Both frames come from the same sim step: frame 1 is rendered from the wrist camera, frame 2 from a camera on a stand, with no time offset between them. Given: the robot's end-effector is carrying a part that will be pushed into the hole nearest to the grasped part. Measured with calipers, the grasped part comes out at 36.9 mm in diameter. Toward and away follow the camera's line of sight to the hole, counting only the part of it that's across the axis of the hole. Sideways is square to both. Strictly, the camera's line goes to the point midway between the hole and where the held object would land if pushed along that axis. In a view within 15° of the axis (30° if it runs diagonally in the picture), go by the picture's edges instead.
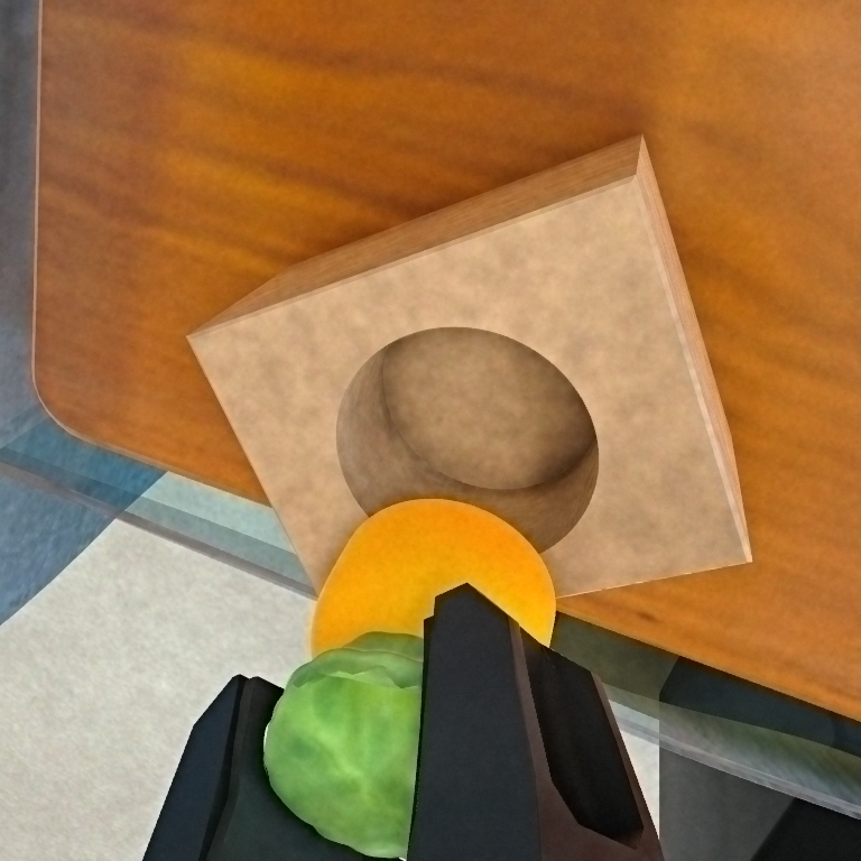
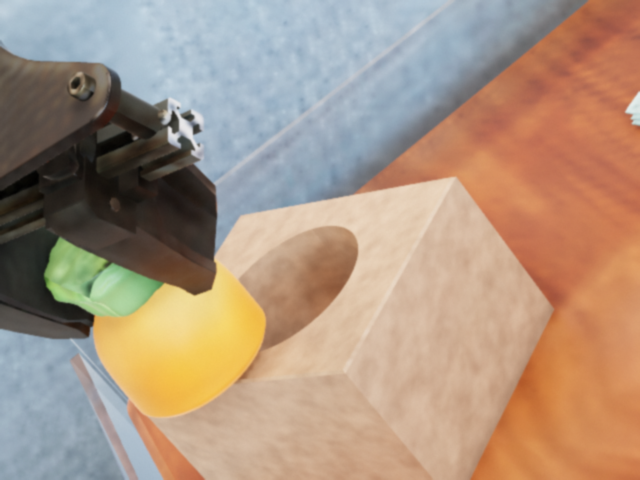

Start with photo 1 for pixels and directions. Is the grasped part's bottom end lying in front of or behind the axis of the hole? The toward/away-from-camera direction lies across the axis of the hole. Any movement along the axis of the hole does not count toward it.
Behind

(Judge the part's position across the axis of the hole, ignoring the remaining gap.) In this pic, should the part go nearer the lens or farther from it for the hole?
Nearer

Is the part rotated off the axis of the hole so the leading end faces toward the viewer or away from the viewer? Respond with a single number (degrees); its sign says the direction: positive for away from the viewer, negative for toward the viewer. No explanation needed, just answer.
1.4
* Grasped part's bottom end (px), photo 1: (446, 591)
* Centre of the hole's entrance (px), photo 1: (463, 454)
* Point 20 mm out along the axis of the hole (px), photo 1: (433, 520)
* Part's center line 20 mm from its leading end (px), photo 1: (417, 667)
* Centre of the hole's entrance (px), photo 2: (284, 289)
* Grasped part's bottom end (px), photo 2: (203, 363)
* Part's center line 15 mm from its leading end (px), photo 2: (166, 318)
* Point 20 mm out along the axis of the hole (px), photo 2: (235, 230)
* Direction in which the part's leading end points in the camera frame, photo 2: [0.54, 0.71, 0.45]
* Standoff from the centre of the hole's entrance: 0.8 mm
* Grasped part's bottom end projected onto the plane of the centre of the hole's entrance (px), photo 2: (205, 365)
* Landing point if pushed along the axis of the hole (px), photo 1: (447, 588)

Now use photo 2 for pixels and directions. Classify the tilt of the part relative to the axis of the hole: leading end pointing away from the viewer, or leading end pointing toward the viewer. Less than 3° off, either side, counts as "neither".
neither

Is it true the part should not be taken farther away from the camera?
No
